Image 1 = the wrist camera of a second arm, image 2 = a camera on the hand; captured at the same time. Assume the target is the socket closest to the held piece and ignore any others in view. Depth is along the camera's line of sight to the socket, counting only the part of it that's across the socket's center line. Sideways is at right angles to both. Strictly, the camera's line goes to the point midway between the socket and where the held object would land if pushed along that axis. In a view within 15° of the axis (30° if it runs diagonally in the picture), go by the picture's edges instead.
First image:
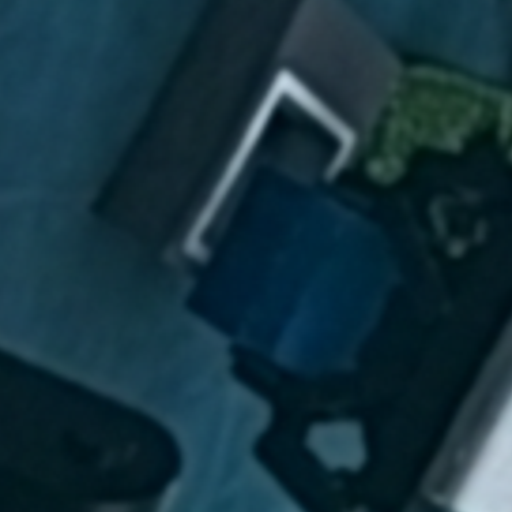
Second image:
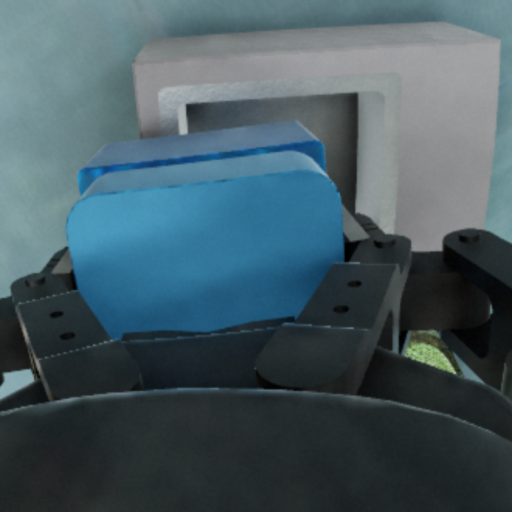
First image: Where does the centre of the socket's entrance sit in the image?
(274, 190)

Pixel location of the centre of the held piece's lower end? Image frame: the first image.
(260, 256)

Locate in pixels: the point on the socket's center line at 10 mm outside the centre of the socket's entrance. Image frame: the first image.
(290, 199)

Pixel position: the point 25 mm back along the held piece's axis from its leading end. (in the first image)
(296, 276)

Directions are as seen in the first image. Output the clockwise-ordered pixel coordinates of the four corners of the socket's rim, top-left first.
(282, 87), (345, 143), (264, 286), (196, 240)

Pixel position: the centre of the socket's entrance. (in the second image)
(285, 194)

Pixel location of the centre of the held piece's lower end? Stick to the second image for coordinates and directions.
(212, 225)

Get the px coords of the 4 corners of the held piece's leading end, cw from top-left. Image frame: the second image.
(103, 143), (299, 118), (312, 297), (132, 316)

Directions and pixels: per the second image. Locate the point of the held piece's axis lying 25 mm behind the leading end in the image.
(213, 254)

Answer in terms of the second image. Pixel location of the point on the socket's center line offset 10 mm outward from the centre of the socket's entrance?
(289, 207)

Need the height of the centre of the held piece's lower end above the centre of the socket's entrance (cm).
0.78

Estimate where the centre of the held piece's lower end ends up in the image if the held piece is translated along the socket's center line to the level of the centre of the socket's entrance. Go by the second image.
(212, 214)

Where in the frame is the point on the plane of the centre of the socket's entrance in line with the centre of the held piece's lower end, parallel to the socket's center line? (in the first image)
(249, 248)

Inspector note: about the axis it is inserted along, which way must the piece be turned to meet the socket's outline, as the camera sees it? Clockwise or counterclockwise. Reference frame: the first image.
clockwise

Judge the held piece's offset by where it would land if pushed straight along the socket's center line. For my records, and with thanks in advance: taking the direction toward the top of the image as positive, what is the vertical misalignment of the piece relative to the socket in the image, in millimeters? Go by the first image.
-25.1 mm

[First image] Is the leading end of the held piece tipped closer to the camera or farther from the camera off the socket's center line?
farther

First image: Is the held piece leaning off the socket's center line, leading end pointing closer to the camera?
no

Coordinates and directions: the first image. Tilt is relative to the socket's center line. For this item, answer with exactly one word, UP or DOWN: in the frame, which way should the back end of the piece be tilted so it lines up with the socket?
DOWN

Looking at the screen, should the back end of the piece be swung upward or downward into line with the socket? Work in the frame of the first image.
downward

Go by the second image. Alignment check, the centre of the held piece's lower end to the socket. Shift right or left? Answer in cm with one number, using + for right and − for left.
2.52

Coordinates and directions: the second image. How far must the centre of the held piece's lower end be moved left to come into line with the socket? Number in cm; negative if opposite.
-2.52
